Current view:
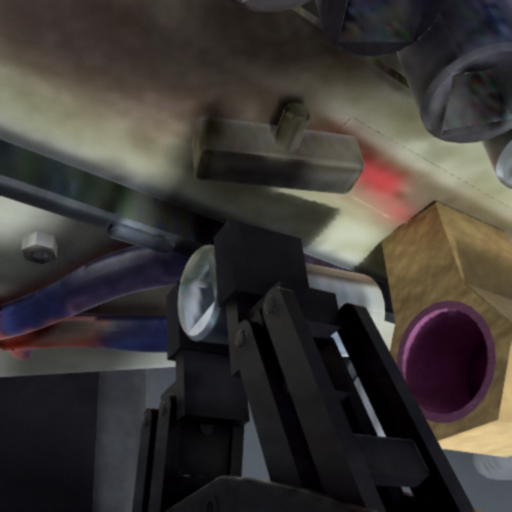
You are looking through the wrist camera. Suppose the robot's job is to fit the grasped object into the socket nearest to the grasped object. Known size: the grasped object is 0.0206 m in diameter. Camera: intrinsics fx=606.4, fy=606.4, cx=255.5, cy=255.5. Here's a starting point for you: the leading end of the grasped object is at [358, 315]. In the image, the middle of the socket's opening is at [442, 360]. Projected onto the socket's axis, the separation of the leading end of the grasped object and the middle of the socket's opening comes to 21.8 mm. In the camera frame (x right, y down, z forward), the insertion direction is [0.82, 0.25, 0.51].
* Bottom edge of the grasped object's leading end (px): [351, 356]
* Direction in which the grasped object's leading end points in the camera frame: [0.85, 0.16, 0.51]
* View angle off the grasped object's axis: 49 degrees
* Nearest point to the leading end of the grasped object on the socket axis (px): [380, 345]
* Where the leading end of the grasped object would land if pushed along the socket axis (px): [417, 331]

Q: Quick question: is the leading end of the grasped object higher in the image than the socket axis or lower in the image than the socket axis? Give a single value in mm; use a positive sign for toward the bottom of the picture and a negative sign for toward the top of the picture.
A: -5.5

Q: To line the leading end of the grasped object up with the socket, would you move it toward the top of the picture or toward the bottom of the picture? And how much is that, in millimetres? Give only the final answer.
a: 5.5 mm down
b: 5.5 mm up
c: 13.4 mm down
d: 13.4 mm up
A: a

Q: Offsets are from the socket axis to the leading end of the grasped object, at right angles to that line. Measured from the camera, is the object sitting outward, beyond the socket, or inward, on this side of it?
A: Outward

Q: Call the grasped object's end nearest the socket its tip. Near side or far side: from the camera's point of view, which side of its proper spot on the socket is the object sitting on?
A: Far side

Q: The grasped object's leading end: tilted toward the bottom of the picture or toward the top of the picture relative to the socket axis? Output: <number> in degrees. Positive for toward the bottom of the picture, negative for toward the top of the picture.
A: -5

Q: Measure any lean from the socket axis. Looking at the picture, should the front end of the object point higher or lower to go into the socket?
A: lower
